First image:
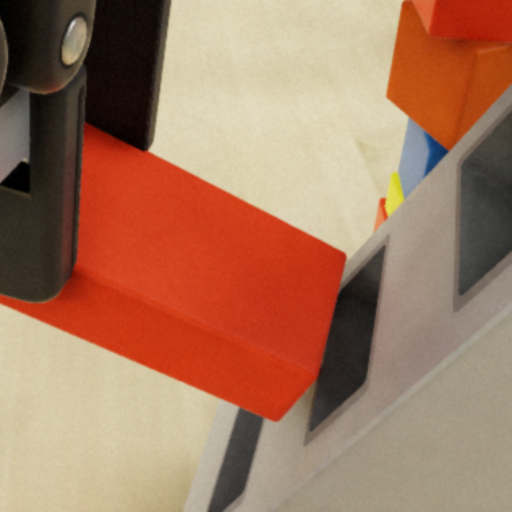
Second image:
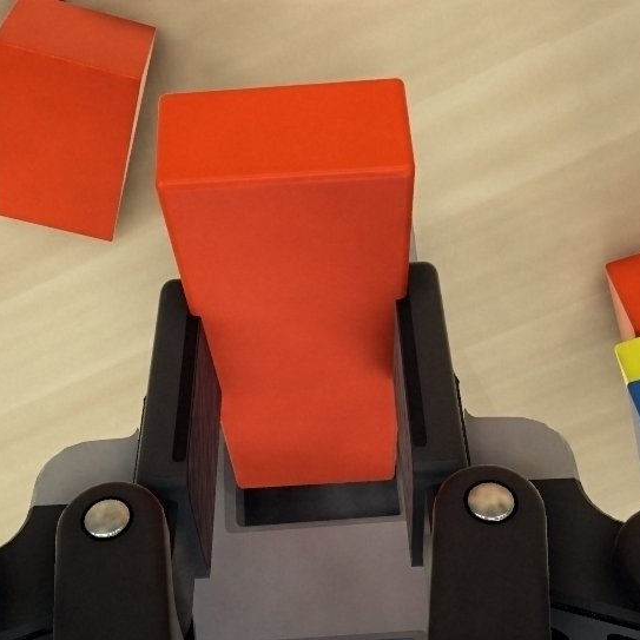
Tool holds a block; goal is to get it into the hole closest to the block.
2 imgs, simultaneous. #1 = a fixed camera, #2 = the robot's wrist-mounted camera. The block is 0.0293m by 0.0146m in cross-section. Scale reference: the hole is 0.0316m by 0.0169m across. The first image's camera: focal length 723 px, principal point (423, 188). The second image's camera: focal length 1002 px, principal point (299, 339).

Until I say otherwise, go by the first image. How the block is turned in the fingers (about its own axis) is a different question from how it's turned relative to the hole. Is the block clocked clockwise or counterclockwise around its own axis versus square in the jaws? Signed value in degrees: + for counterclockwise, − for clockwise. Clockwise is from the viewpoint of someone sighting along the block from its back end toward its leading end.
1.1
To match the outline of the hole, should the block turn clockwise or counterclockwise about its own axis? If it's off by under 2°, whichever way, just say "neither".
neither
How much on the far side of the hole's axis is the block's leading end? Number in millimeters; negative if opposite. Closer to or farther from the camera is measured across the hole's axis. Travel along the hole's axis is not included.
3.0
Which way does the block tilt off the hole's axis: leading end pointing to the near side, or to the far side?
near side
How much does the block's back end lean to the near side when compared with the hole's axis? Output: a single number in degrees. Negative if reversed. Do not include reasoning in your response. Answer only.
-3.6
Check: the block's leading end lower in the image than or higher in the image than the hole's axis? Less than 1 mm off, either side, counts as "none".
lower
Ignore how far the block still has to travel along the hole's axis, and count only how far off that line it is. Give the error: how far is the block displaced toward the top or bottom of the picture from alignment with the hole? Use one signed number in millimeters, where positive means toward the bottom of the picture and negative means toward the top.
+2.9 mm
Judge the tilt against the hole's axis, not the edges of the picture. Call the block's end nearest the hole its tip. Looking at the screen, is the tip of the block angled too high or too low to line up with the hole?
Too high
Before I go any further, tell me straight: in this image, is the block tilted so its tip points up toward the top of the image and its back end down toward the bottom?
Yes
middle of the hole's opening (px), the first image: (349, 332)
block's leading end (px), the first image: (315, 333)
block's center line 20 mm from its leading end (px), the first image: (209, 283)
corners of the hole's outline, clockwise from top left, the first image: (386, 242), (365, 382), (308, 434), (337, 293)
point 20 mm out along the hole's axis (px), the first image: (246, 278)
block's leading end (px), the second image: (314, 450)
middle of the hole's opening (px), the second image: (317, 478)
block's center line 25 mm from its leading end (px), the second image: (308, 388)
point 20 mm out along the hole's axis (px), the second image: (310, 440)
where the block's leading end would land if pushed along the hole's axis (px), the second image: (315, 458)
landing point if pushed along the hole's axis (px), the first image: (337, 344)
